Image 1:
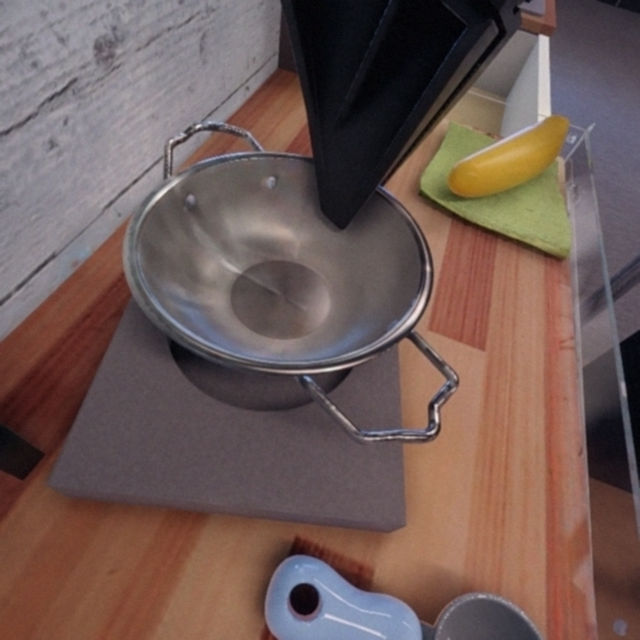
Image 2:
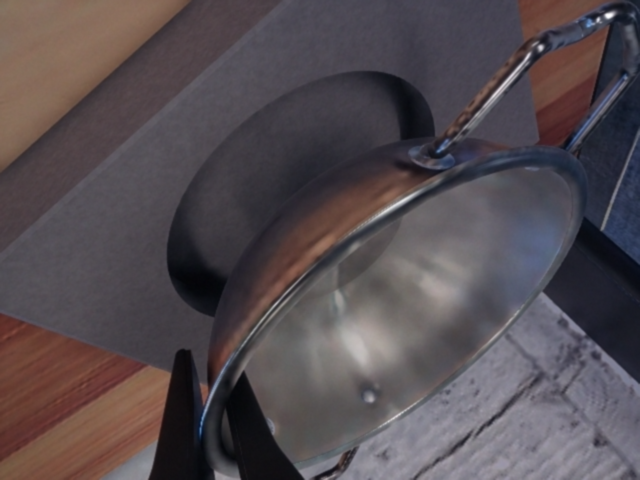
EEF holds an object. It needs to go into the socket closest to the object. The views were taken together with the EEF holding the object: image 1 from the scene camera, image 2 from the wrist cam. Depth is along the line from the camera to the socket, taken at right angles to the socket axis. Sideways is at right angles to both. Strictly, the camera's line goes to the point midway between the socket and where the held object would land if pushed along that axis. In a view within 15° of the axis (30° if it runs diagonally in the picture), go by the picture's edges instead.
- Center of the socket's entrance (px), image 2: [312, 210]
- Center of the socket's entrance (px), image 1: [268, 318]
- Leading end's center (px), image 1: [281, 298]
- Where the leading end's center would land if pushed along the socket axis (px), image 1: [278, 319]
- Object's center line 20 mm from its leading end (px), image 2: [387, 302]

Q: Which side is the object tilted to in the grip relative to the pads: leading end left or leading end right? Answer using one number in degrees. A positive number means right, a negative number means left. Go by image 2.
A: -18.6
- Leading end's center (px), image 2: [338, 242]

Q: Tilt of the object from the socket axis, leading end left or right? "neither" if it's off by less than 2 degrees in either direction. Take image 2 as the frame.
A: neither

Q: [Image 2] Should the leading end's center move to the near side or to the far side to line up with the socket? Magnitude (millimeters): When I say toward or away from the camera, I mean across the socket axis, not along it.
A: Far side, 3.9 mm

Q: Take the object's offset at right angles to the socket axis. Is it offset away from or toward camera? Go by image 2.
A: Toward
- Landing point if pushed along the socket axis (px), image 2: [305, 204]
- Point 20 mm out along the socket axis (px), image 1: [271, 288]
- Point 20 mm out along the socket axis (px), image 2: [357, 262]
